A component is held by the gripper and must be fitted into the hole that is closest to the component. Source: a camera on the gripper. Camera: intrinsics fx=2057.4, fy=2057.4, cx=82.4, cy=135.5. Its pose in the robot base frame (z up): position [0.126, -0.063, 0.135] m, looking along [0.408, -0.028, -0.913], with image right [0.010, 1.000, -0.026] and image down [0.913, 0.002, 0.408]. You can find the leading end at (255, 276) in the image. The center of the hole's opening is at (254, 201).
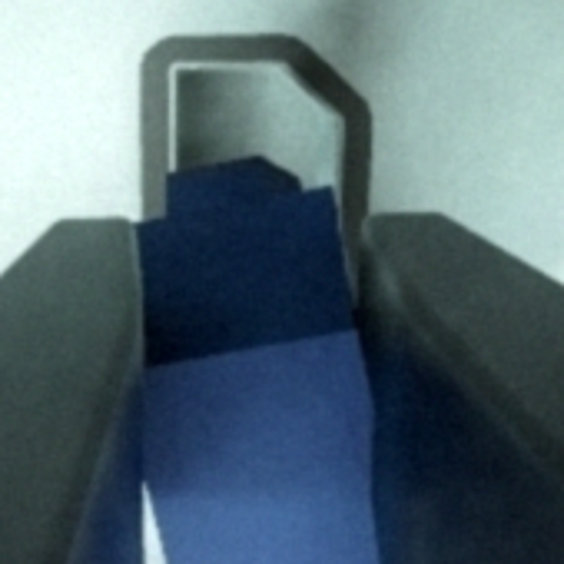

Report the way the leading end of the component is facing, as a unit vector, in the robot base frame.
[-0.02, 0.01, -1.00]
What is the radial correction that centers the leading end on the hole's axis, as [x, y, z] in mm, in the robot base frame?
[-2.6, 0.2, 0.0]
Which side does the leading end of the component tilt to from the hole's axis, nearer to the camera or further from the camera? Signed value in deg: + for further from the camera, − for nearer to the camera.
-1
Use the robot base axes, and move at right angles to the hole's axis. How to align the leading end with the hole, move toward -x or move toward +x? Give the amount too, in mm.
2.6 mm -x
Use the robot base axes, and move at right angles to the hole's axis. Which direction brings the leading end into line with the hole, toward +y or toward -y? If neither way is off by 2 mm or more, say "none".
none
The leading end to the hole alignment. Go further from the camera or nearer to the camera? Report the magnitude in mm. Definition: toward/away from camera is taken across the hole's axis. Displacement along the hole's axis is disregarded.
2.6 mm nearer
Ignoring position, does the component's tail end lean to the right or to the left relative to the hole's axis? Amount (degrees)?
1° left
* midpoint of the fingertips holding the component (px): (221, 311)
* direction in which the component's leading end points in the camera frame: [0.04, -0.42, 0.91]
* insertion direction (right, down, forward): [0.03, -0.41, 0.91]
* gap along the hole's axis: 5.5 mm
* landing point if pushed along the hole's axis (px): (251, 237)
